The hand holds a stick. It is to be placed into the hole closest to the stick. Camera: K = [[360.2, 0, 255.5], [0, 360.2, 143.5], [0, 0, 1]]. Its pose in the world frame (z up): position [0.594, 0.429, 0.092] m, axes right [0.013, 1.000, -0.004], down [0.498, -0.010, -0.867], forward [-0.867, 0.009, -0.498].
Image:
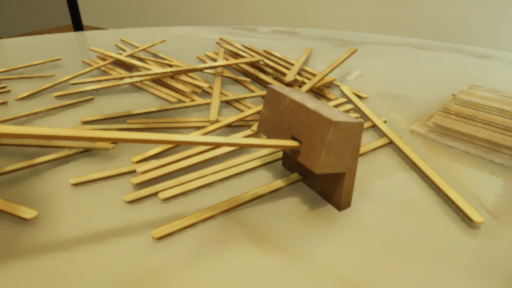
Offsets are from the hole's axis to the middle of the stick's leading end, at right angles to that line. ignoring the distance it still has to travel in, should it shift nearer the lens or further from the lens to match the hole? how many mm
further from the lens, 2.2 mm
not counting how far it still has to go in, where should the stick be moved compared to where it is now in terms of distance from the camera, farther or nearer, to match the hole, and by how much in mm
farther, 2.2 mm
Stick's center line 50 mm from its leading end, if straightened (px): [161, 144]
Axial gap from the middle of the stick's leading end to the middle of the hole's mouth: 0.08 cm
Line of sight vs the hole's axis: 47.9°
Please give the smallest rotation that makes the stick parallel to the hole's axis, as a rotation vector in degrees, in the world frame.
[-2, 1, 6]
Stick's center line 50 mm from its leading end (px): [155, 138]
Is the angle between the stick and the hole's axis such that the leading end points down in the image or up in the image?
Down
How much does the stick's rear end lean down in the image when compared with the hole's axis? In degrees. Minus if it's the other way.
-2.0
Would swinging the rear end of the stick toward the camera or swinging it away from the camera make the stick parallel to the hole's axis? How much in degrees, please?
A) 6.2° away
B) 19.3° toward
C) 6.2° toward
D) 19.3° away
C
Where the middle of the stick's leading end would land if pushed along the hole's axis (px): [299, 144]
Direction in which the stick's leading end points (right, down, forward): [0.87, 0.04, 0.49]
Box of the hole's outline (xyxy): [289, 134, 302, 148]
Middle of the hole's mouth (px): [295, 141]
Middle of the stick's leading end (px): [298, 144]
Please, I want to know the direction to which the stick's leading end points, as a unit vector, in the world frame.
[-0.40, 0.87, -0.28]
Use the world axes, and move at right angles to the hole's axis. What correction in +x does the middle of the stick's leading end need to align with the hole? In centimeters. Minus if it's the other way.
-0.21
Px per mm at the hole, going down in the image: 2.8
